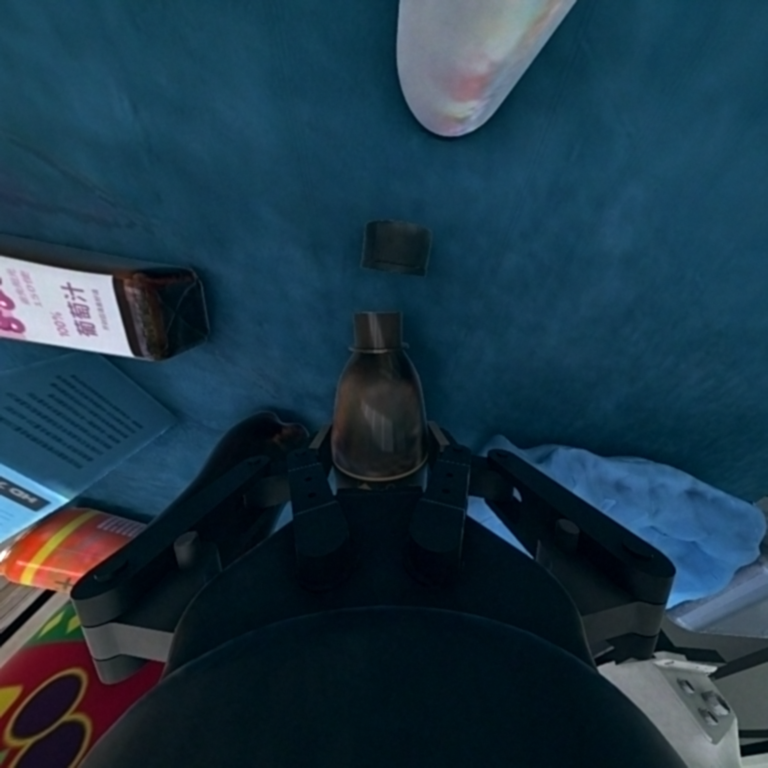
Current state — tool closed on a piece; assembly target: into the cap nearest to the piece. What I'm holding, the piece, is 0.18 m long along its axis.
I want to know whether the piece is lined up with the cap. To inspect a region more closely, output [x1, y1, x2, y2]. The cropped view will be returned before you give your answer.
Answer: [210, 190, 490, 470]
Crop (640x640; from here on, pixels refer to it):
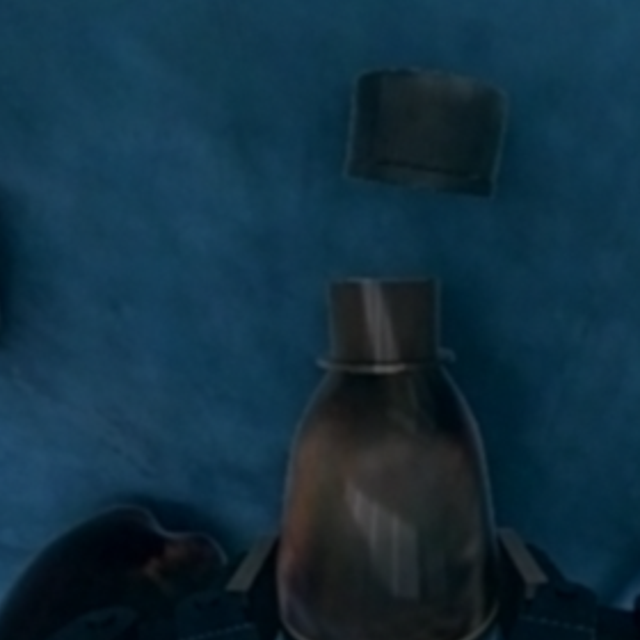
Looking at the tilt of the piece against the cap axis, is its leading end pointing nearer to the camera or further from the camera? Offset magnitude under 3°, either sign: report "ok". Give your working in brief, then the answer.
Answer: If it were straight, the piece would be seen about 99° from end-on
It's seen about 90° from end-on
Its back end leans 99 - 90 = 9° nearer to the camera, so its leading end points further from the camera
=> further
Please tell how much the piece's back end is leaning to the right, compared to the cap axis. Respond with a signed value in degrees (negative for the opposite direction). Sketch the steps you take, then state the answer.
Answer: Leading end at [383, 279]
50 mm back along its center line: [388, 484]
If it were straight, that would be at [360, 471]
The difference has a component of 29.2 px to the right
At about 3.82 px/mm, that's 29.2 / 3.82 = 7.6 mm
Its back end leans asin(7.6 / 50) = 9° that way, so its leading end points to the left
=> +9
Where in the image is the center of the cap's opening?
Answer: [418, 187]
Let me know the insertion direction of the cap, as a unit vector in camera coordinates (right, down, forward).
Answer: [0.14, -0.89, -0.44]
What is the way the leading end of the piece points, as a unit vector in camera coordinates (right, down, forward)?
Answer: [-0.02, -0.95, -0.31]
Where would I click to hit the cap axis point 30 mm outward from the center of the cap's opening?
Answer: [399, 328]
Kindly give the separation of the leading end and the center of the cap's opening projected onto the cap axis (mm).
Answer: 19.4
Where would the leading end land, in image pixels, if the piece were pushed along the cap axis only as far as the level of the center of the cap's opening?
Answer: [394, 184]
